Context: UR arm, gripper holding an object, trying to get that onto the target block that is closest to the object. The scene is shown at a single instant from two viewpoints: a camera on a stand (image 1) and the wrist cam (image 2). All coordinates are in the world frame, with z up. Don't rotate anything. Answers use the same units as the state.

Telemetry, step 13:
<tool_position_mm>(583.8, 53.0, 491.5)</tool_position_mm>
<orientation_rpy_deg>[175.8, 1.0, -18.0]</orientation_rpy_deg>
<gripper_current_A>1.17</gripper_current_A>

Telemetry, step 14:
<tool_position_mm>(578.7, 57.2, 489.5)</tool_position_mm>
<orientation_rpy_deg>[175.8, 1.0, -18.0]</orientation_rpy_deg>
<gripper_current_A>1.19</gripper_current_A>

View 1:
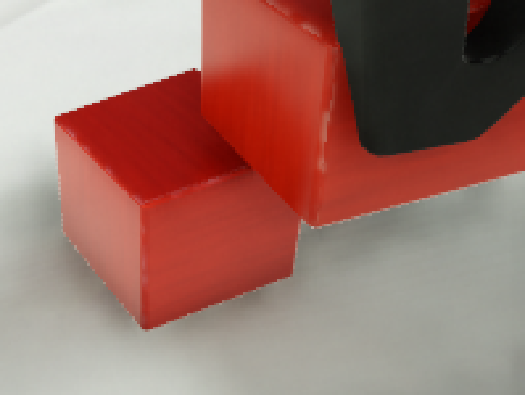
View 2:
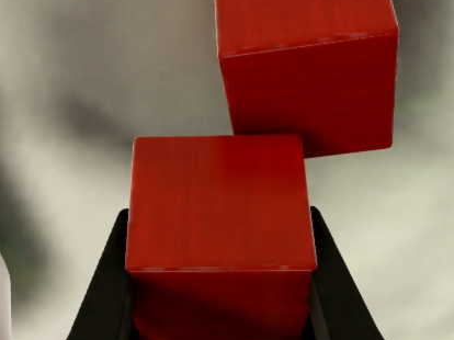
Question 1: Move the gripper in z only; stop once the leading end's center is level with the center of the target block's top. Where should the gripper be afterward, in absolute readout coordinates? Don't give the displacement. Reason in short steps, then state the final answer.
Now at (578.7, 57.2, 489.5)
Move by (0.0, 0.0, -3.3)
x: 578.7 + 0.0 = 578.7
y: 57.2 + 0.0 = 57.2
z: 489.5 - 3.3 = 486.2
=> (578.7, 57.2, 486.2)
